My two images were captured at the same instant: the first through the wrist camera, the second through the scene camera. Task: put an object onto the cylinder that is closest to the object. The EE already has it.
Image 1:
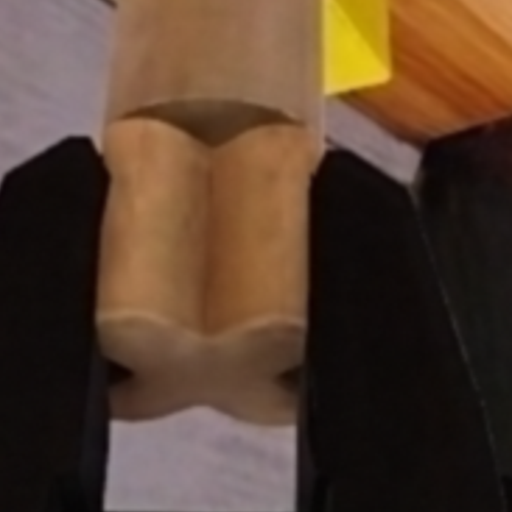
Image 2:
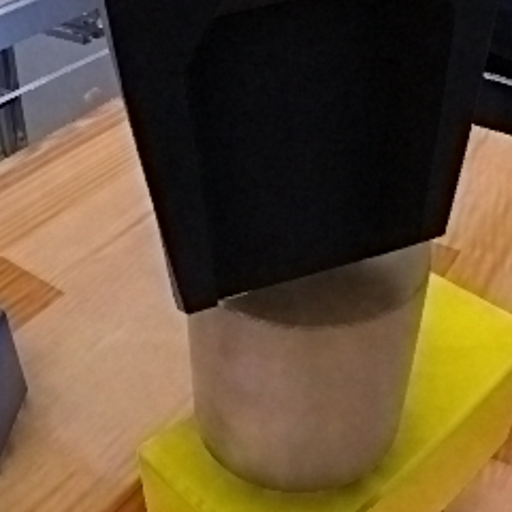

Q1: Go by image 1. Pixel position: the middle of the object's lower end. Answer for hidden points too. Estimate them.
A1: [210, 184]
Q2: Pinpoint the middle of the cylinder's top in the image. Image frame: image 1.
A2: [212, 153]
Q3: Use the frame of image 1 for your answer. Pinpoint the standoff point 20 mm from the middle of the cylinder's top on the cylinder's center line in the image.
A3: [204, 304]
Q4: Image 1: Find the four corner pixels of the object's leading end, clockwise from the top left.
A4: [99, 115], [326, 124], [305, 244], [107, 237]
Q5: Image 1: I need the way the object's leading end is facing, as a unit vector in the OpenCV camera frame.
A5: [0.01, -0.74, 0.67]
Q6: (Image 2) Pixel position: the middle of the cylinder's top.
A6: [307, 241]
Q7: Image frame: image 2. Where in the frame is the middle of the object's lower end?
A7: [282, 202]
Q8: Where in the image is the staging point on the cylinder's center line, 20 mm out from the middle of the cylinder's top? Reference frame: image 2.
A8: [315, 78]
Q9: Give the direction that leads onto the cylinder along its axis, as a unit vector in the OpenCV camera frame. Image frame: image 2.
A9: [0.01, 0.88, 0.47]
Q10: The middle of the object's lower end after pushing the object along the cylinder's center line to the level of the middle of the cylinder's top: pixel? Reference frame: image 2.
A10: [281, 246]
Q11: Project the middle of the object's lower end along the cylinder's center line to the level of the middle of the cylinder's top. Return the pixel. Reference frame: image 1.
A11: [212, 141]
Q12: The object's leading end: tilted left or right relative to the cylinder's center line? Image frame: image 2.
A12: right
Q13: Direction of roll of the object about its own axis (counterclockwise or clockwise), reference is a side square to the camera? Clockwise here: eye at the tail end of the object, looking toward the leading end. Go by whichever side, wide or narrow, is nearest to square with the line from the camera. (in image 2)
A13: counterclockwise
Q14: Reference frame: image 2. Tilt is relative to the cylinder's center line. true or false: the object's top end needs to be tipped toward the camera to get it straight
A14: false
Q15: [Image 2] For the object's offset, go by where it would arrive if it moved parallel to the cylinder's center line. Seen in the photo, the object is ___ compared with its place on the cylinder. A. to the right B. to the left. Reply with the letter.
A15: B
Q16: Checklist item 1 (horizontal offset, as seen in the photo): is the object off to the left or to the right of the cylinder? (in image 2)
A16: Left
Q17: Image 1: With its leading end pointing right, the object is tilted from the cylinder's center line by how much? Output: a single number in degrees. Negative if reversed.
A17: -1
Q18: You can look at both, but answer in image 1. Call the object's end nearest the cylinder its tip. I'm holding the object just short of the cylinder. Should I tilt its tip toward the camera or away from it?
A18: Toward the camera.
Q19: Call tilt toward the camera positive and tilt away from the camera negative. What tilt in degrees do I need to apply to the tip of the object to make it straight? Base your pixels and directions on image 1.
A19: +8°
